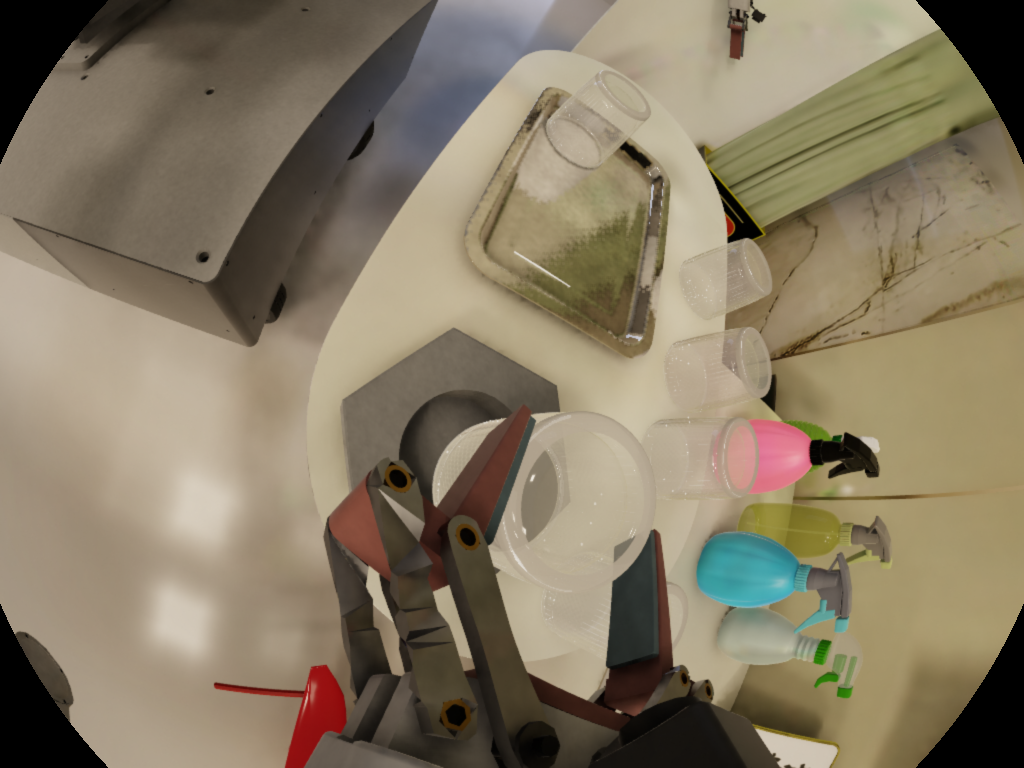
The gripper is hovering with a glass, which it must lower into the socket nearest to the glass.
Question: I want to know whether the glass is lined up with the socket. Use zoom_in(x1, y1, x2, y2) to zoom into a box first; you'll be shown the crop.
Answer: zoom_in(340, 330, 700, 690)
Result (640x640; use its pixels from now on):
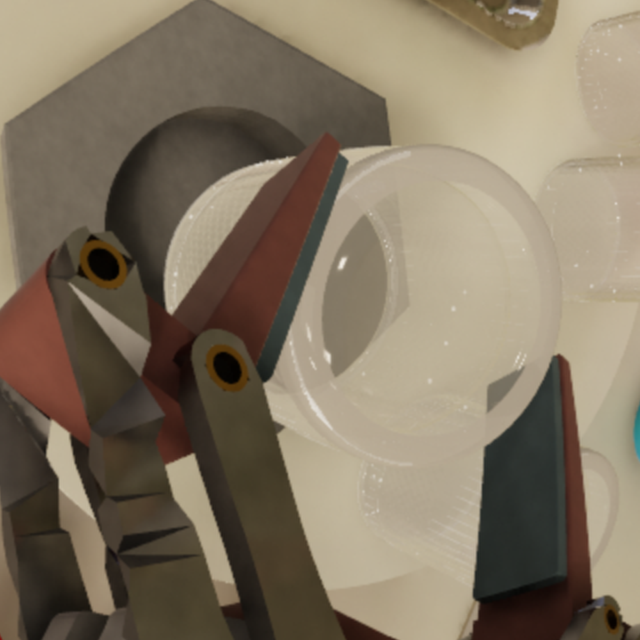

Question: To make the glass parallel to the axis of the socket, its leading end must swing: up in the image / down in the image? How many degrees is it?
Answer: Up, 1 degree

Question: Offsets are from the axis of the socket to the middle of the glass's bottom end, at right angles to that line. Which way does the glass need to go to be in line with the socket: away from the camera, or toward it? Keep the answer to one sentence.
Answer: It needs to go toward the camera.

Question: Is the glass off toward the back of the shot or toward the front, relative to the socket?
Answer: Toward the back

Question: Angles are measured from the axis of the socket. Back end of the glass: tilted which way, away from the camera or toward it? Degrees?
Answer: Toward the camera, 6°

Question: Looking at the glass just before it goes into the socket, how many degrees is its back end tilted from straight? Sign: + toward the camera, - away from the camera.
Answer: +6°

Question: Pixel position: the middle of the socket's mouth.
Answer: x=227, y=229

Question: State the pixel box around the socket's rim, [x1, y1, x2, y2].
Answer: [105, 106, 335, 351]

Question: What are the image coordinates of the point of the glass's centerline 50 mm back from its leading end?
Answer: x=352, y=296

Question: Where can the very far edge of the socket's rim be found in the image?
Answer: x=335, y=249

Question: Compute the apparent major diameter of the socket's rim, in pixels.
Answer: 245 px

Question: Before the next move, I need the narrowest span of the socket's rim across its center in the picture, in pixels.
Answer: 230 px

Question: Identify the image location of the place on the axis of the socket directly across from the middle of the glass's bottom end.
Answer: x=239, y=230

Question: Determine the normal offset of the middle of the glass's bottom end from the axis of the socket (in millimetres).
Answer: 24.2 mm
